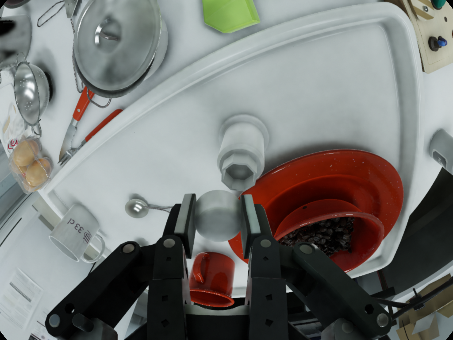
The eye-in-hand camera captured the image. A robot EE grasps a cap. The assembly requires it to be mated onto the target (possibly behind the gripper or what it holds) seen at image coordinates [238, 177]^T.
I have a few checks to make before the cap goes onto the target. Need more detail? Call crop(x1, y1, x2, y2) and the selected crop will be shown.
crop(180, 120, 300, 240)
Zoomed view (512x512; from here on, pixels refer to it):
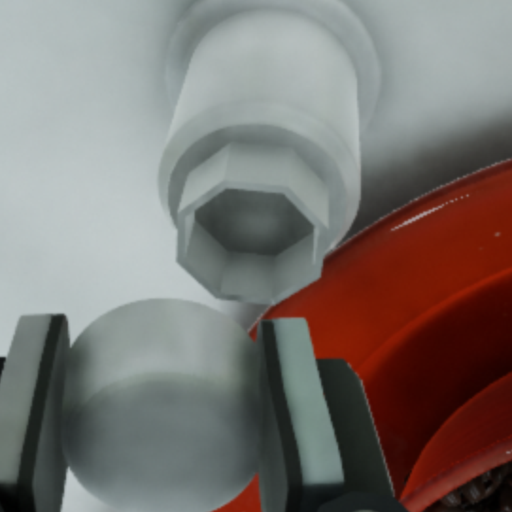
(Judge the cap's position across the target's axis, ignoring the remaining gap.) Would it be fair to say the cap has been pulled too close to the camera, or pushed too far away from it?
pushed
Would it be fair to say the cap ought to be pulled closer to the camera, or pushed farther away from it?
pulled
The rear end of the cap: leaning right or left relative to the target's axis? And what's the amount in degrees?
7° right
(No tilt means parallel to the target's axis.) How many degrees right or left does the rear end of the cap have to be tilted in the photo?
7° left.
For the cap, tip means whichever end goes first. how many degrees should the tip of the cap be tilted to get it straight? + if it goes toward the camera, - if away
+14°
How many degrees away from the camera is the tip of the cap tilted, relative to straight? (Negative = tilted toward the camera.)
14°
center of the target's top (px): [250, 246]
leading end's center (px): [164, 389]
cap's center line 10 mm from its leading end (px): [164, 426]
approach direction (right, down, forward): [0.13, -0.56, 0.82]
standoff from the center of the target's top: 22 mm
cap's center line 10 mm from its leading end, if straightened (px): [153, 437]
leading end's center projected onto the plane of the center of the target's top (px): [184, 299]
